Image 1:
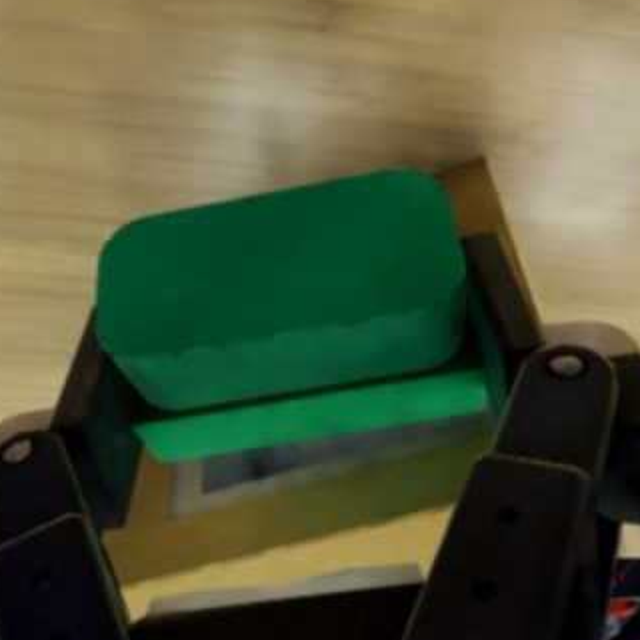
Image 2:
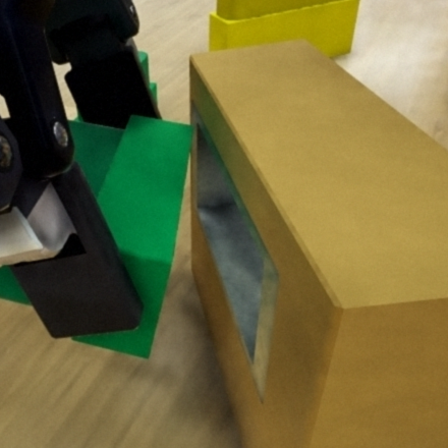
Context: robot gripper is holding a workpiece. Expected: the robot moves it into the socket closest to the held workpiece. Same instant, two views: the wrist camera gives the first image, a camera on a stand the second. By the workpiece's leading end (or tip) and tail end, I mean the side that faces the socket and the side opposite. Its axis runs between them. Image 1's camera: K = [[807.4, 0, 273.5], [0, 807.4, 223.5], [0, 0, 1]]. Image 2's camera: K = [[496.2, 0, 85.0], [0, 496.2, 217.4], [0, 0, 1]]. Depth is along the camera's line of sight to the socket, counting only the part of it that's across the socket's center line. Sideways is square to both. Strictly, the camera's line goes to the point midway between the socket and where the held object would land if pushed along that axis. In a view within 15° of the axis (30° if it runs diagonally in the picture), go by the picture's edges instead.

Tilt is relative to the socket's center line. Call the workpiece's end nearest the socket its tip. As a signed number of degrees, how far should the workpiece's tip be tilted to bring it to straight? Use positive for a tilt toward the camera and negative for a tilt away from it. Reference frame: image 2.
-4°
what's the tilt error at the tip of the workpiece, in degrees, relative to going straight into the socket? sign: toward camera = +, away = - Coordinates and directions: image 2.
+4°
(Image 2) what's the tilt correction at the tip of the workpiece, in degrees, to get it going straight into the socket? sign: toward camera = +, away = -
-4°
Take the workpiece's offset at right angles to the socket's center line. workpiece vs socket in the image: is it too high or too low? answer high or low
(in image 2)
high
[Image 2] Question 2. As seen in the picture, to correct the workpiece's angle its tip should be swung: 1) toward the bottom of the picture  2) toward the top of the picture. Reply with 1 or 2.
2
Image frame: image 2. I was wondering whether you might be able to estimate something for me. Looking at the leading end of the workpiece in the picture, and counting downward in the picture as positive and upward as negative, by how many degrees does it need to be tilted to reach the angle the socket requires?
-19°
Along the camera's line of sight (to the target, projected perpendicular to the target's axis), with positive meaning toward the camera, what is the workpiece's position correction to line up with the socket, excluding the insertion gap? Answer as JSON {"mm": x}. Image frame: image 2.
{"mm": -1}
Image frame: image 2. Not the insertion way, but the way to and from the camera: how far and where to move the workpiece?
1 mm farther from the camera
